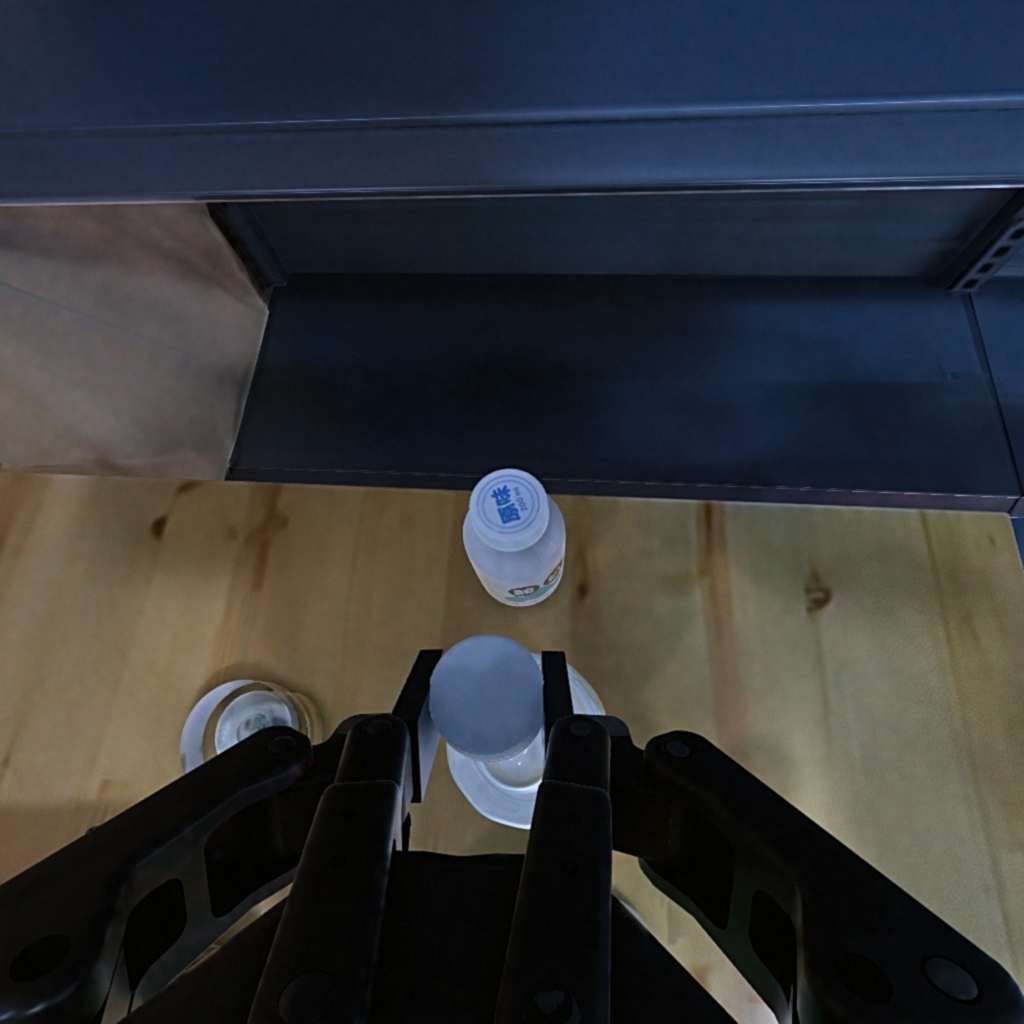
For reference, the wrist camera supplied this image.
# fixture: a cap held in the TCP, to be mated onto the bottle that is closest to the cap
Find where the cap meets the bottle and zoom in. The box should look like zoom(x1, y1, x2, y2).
zoom(380, 580, 650, 850)
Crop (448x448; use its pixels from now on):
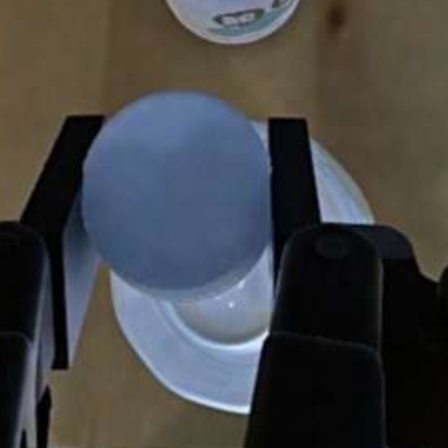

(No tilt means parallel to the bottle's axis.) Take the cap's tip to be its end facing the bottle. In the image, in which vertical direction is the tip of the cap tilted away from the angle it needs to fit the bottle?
Down

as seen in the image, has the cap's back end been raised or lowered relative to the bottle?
it's been raised.

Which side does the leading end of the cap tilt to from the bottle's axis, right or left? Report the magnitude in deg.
0 deg

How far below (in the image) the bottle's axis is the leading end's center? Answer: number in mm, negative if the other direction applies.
-11

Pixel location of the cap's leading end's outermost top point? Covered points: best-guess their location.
(186,111)

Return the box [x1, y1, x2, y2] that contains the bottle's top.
[157, 198, 296, 349]

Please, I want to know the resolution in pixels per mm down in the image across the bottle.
6.1

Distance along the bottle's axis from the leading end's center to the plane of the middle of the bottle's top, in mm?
Can't tell exactly from nearly end-on: about 6 to 24 mm. A look from the side would help.

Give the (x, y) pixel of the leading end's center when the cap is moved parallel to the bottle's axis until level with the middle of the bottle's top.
(194,204)

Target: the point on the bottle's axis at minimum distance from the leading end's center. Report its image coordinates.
(220,277)

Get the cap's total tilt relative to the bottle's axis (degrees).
9 deg
